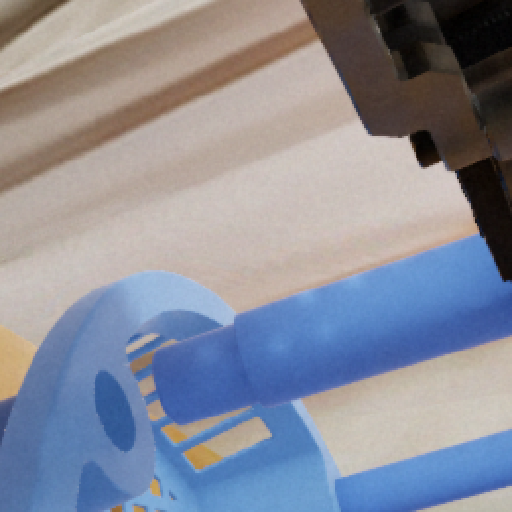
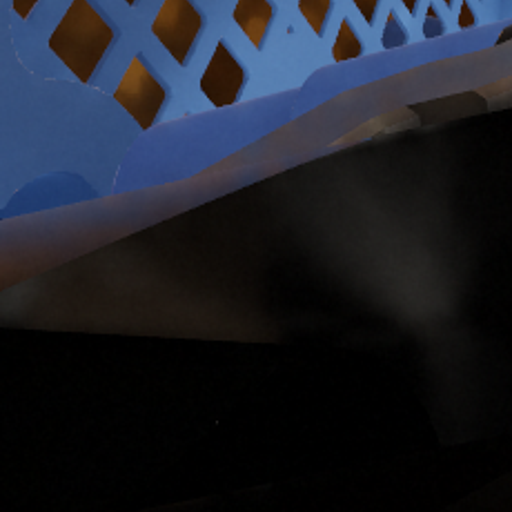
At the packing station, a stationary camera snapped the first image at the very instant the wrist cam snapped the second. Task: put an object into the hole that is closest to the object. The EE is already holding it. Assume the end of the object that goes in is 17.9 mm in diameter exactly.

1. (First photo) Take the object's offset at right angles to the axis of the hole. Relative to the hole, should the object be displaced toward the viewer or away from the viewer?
Toward the viewer
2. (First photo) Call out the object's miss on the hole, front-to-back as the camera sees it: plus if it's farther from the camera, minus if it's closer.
+3.0 mm
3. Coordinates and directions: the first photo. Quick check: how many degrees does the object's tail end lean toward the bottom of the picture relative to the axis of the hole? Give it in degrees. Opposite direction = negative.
1
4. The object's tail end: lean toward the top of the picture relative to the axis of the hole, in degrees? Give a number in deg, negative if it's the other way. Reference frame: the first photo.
-1
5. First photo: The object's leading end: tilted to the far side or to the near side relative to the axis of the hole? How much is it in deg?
3° to the near side
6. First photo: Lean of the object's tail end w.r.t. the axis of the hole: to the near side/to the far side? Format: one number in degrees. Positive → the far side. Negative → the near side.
3
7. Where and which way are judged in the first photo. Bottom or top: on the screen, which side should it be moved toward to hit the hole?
bottom
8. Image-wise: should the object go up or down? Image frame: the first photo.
Down
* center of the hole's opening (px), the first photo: [115, 411]
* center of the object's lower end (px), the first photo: [166, 388]
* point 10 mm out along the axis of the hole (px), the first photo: [154, 397]
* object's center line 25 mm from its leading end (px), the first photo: [274, 354]
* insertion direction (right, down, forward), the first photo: [-0.87, 0.32, 0.37]
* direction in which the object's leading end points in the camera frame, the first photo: [-0.89, 0.30, 0.33]
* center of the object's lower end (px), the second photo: [158, 208]
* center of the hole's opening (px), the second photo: [51, 262]
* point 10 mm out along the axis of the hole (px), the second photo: [139, 243]
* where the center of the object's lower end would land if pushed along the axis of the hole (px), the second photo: [52, 231]
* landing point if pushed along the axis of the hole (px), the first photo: [118, 404]
